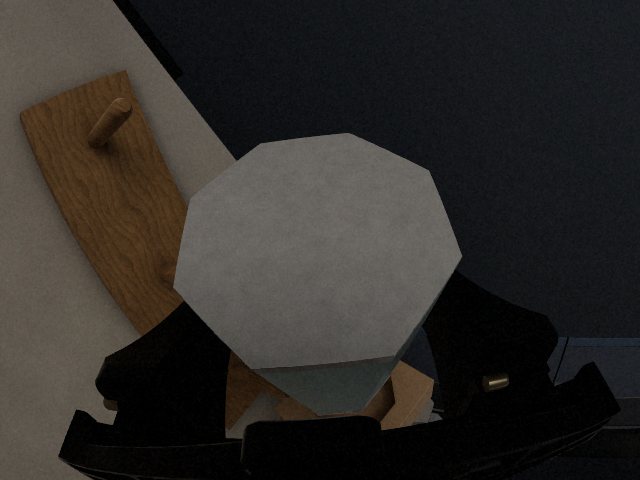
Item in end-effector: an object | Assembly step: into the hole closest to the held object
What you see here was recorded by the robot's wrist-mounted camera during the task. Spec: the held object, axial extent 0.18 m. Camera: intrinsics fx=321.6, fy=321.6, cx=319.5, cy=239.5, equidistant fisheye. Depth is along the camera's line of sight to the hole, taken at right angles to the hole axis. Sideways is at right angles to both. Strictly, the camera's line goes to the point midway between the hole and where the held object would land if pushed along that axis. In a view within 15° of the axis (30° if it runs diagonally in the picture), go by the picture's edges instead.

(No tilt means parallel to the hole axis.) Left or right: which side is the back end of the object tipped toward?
Right
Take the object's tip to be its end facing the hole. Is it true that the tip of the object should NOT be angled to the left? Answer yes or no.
yes
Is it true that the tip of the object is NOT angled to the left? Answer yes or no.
no
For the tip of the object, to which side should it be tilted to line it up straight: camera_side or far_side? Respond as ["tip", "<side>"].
["tip", "camera_side"]
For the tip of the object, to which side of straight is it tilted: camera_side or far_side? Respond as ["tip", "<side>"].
["tip", "far_side"]
